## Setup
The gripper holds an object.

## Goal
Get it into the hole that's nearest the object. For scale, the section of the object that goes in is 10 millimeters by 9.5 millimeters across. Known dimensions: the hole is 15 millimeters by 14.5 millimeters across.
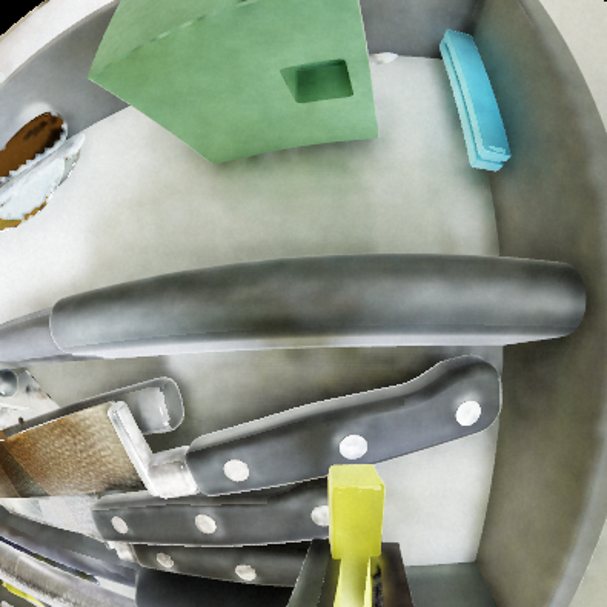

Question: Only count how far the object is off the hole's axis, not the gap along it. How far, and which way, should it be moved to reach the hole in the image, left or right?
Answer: 5 mm left
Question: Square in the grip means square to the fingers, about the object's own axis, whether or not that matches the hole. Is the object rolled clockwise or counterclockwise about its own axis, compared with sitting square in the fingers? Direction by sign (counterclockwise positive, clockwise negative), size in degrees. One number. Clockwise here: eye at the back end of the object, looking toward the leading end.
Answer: -11
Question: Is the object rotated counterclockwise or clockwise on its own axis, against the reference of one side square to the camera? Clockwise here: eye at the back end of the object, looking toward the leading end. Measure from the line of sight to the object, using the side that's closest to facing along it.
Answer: clockwise
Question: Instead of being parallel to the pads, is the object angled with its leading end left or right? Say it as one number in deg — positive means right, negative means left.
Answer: -1
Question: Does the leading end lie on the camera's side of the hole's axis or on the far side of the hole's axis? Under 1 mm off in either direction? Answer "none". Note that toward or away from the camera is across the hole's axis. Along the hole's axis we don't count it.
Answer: camera's side
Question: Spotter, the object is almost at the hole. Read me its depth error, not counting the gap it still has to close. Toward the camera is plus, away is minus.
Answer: +9 mm
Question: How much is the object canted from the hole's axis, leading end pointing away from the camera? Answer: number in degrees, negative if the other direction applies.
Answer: -1
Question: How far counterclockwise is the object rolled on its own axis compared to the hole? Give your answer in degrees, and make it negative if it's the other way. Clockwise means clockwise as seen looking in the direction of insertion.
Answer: -15
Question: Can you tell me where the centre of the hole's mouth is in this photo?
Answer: (318, 82)
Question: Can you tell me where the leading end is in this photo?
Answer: (355, 474)
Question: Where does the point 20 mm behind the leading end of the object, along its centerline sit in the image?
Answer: (352, 556)
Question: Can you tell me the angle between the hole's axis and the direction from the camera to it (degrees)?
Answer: 48
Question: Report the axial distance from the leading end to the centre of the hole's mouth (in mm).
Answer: 86
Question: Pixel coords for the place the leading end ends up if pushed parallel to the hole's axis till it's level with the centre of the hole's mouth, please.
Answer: (338, 57)
